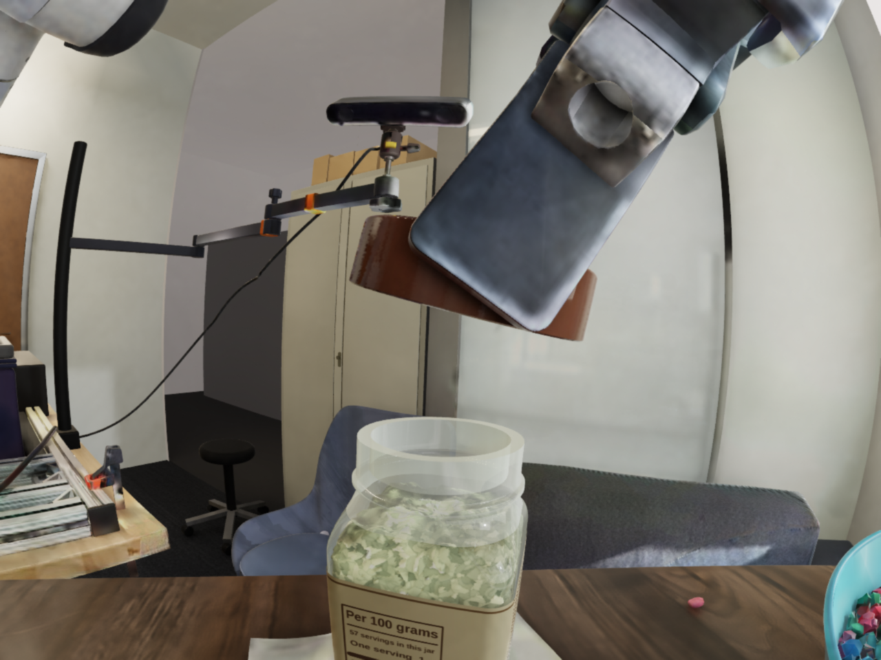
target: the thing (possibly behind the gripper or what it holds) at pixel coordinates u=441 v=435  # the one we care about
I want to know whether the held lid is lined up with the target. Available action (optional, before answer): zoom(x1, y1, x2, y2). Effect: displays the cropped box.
zoom(210, 170, 700, 660)
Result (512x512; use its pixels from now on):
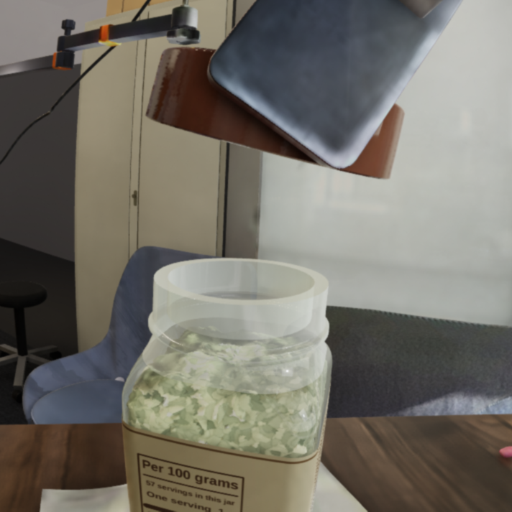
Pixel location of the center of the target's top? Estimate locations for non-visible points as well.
(241,277)
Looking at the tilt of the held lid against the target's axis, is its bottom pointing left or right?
left
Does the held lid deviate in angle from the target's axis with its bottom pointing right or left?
left
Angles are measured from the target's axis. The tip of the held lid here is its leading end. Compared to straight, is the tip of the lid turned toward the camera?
No
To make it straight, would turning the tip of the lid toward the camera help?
Yes
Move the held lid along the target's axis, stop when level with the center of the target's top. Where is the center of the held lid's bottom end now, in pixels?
(260,298)
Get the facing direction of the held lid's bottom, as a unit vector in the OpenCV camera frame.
[-0.24, 0.96, 0.10]
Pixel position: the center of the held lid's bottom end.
(268,146)
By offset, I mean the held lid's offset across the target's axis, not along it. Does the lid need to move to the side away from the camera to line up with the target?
Yes
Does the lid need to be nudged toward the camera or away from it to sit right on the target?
Away from it
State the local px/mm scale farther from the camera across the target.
1.2
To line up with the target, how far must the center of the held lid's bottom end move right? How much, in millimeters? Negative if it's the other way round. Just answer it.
-4
